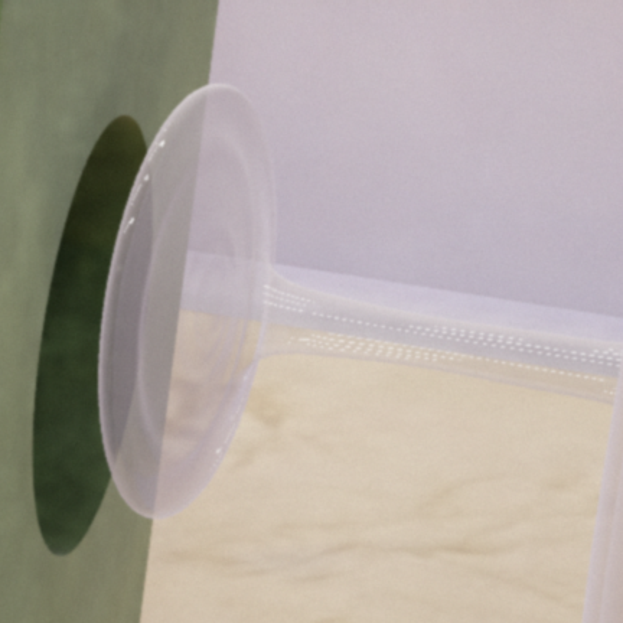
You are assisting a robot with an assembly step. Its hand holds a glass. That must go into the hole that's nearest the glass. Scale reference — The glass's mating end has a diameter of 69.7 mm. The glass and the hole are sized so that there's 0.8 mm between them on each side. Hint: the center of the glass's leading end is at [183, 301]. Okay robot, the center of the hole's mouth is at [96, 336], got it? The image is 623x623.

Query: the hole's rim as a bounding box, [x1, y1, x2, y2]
[32, 115, 152, 555]
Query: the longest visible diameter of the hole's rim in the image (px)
445
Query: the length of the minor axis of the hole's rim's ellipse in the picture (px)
100
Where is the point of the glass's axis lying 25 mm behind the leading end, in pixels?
[331, 325]
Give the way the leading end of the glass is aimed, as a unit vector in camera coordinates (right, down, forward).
[-0.93, -0.17, 0.33]
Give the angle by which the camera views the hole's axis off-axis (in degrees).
77.0
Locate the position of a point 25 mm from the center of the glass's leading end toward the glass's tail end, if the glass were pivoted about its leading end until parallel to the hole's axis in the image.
[337, 324]
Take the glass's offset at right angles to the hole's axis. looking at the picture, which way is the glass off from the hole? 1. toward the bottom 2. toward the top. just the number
2
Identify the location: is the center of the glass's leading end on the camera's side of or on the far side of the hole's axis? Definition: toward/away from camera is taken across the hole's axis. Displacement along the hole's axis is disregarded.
Camera's side
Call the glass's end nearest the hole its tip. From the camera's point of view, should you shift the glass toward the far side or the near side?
The far side
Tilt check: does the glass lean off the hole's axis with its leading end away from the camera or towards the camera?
Away
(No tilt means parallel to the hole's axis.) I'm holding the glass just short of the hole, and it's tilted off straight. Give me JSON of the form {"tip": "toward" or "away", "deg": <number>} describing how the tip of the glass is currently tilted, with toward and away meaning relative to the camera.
{"tip": "away", "deg": 8.7}
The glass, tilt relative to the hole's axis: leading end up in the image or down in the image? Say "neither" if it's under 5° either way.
neither
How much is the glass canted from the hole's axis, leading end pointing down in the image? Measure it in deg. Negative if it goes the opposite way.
-0.8
